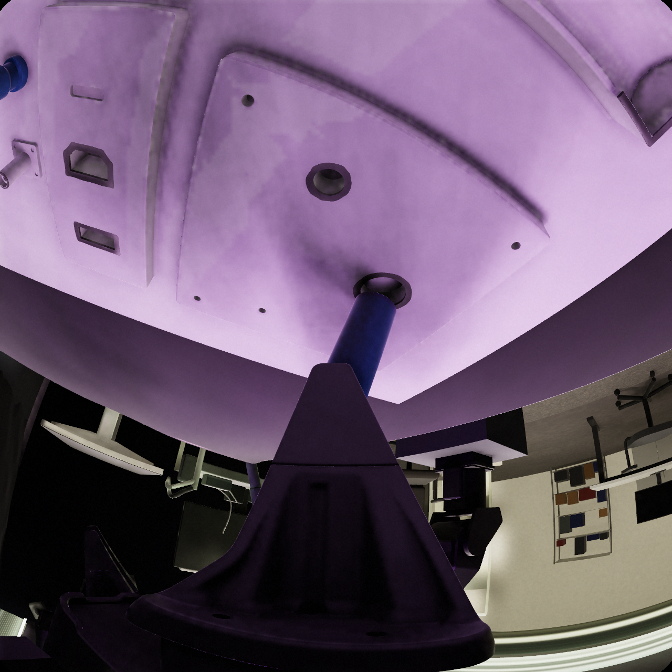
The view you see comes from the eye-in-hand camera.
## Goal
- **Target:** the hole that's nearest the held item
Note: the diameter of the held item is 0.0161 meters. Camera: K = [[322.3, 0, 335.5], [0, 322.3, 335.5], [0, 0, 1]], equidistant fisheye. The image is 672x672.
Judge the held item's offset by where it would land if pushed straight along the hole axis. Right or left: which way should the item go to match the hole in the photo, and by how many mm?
Right, 2.7 mm

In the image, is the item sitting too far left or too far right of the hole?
Left

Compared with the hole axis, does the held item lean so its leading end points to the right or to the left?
right

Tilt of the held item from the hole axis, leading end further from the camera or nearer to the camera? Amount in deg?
1.7° further

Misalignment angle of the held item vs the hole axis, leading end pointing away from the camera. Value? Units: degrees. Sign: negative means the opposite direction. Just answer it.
1.7

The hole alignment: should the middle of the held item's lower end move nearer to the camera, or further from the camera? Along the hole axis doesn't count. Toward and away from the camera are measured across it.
nearer

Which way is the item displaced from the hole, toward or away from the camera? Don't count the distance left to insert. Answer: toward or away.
away
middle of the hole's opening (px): (383, 293)
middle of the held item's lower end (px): (375, 306)
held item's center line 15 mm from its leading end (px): (363, 337)
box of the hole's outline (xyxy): [360, 277, 405, 307]
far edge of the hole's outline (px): (382, 307)
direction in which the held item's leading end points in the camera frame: [0.35, -0.78, 0.52]
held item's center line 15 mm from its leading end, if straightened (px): (374, 339)
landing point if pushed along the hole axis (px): (376, 297)
